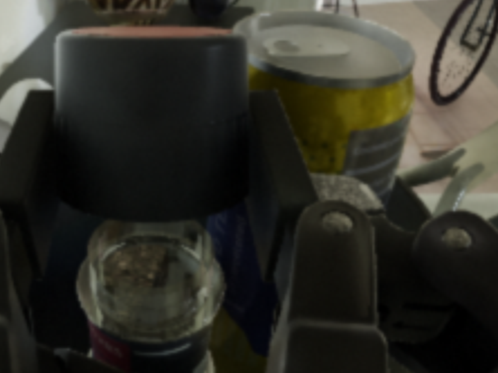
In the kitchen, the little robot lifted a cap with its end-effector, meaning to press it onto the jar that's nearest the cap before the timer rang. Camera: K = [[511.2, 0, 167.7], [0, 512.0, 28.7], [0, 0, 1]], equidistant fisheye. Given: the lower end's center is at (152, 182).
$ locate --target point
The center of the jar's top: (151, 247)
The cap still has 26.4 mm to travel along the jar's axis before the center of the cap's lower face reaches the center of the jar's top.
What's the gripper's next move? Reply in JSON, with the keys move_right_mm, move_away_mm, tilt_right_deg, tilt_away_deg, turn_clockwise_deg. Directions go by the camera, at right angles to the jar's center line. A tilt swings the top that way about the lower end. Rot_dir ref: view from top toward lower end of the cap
{"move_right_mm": -0.1, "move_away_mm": 5.8, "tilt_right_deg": 1, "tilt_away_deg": -17, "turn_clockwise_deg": 0}

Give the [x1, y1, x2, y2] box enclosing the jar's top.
[87, 208, 214, 295]

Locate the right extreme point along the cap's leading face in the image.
(250, 181)

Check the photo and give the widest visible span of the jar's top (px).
127 px

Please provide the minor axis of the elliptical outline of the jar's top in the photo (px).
87 px

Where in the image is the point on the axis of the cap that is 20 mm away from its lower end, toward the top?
(151, 95)

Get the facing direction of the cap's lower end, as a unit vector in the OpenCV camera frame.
[0.00, 1.00, 0.06]

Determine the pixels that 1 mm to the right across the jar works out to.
3.8

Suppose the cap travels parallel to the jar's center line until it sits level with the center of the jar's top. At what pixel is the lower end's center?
(151, 263)

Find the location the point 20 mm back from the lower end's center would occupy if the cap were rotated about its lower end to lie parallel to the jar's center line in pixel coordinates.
(152, 104)
